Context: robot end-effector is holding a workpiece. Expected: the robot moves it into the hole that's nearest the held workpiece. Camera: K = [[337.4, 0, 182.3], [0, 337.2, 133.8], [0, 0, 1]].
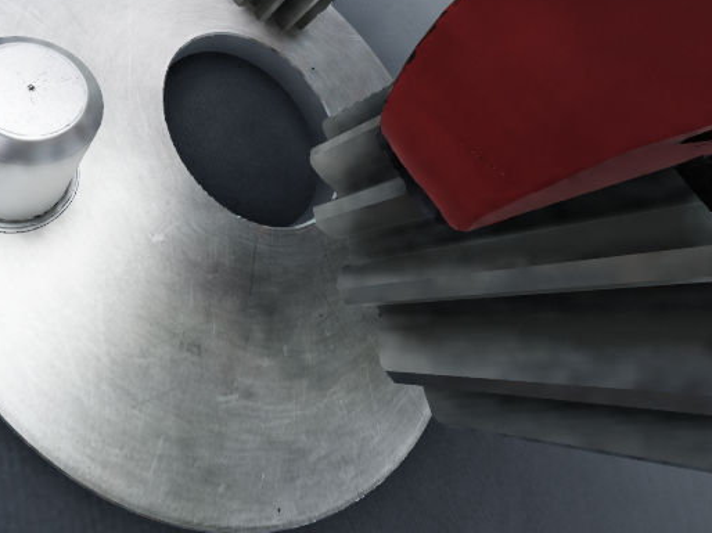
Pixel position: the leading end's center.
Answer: (408, 240)
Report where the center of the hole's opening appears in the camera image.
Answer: (261, 119)
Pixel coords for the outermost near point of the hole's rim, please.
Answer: (174, 143)
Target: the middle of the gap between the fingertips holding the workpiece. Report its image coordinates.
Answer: (528, 239)
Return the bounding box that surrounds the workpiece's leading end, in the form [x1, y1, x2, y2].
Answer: [308, 114, 498, 427]
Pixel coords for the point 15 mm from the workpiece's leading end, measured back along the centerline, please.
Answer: (541, 213)
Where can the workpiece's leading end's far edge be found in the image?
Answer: (443, 199)
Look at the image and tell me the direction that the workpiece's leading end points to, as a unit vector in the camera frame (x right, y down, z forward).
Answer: [-0.54, 0.43, 0.72]
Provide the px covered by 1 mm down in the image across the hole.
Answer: 4.1
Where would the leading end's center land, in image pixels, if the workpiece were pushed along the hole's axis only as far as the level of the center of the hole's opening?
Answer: (295, 258)
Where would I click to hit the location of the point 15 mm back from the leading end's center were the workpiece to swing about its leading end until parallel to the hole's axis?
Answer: (538, 219)
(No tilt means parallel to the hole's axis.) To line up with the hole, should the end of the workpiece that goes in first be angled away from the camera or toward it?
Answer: away
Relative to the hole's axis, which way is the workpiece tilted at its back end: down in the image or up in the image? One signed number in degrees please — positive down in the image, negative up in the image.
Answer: 0
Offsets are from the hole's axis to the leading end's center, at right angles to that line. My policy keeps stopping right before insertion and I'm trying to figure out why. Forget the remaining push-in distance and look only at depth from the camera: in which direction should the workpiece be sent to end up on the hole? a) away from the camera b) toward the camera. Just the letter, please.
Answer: a
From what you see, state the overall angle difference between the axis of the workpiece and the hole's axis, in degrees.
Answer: 8
